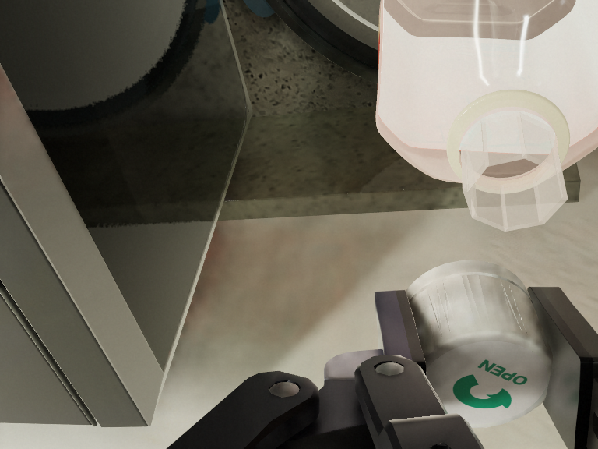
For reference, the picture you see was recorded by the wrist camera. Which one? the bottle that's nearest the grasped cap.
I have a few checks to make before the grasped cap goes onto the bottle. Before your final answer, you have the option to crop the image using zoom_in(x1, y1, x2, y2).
zoom_in(240, 109, 580, 449)
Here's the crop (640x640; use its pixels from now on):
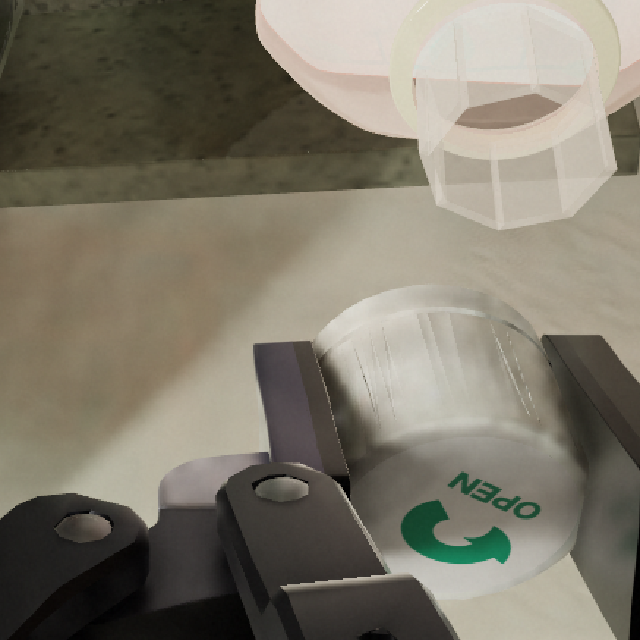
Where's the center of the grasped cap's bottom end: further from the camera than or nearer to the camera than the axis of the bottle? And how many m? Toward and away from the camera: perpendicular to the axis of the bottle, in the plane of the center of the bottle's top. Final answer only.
Further, 0.0123 m
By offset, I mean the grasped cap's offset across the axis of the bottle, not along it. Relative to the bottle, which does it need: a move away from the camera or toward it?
toward
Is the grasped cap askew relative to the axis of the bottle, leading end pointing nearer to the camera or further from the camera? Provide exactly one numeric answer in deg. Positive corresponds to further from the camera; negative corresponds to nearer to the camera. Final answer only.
6
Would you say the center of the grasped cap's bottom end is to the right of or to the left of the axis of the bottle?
Left
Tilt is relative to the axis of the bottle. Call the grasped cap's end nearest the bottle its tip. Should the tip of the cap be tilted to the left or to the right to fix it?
The tip should be tilted to the right.
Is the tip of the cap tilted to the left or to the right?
The tip is tilted to the left.
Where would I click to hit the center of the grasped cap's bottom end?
(417, 379)
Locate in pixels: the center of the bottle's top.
(517, 161)
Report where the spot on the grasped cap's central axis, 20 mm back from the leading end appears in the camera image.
(446, 498)
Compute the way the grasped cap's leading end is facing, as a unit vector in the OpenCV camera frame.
[0.02, -0.58, 0.81]
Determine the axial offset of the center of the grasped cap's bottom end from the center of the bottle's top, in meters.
0.0260 m
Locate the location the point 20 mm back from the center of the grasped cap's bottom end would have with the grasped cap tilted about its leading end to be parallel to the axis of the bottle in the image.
(422, 511)
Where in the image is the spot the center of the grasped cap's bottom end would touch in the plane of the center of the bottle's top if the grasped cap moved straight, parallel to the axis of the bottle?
(413, 236)
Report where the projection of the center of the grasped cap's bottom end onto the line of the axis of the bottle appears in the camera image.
(535, 305)
